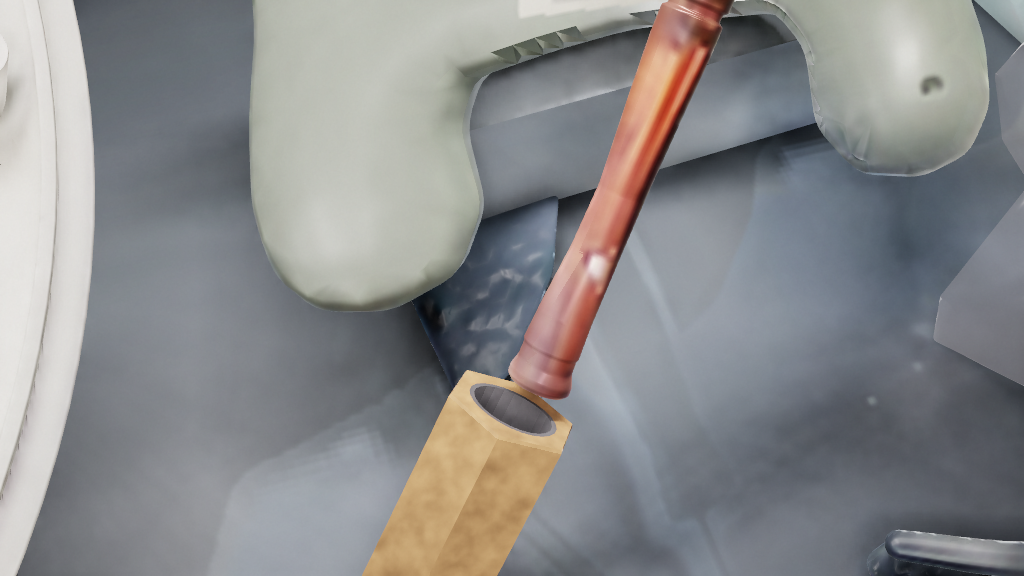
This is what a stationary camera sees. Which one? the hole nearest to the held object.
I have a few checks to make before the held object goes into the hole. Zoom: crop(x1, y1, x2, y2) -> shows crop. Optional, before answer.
crop(410, 200, 720, 510)
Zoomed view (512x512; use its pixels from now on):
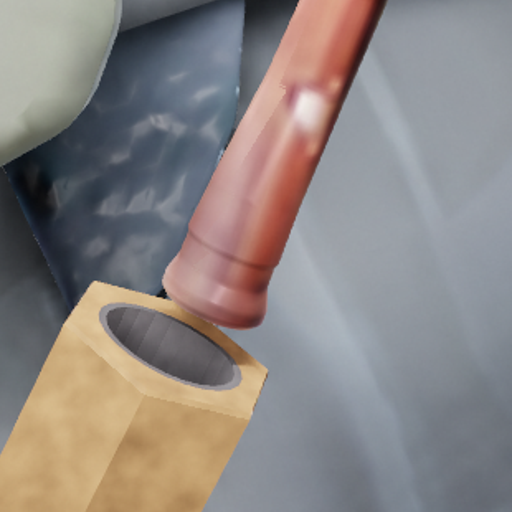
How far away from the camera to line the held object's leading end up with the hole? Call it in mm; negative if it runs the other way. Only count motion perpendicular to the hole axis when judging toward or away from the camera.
-4
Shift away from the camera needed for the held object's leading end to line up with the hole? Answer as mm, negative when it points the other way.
-4
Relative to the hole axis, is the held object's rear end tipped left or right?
left
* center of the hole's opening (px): (170,345)
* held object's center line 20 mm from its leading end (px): (276,146)
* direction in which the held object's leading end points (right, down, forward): [-0.35, 0.88, 0.32]
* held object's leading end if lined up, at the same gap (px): (184,317)
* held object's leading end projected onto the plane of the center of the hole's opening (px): (194,338)
